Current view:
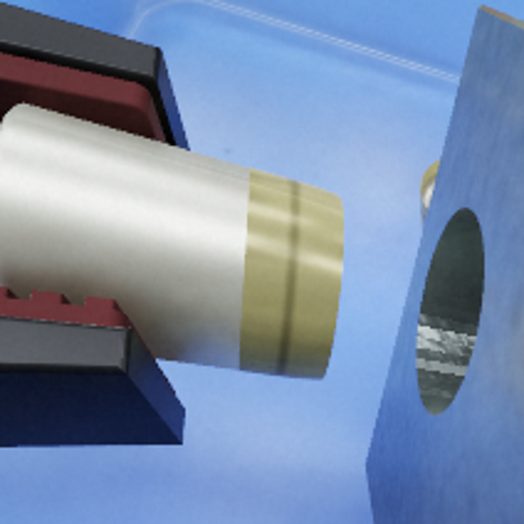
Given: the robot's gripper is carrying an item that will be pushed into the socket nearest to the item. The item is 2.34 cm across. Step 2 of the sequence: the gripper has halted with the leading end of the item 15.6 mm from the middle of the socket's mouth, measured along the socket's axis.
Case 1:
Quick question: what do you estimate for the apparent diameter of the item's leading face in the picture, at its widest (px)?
187
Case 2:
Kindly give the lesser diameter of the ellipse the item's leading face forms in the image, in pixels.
23
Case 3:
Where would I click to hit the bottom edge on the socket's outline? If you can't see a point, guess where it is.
(429, 413)
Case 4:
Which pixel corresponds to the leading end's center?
(327, 291)
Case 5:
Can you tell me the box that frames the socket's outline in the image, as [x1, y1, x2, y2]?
[416, 208, 484, 415]
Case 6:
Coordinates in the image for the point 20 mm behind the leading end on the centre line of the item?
(144, 253)
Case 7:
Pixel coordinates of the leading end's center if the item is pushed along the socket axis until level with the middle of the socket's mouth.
(441, 315)
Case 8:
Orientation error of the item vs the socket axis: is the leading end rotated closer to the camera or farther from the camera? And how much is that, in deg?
1.0° farther
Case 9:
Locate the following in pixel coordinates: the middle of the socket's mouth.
(444, 315)
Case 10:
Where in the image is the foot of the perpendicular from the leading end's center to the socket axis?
(329, 291)
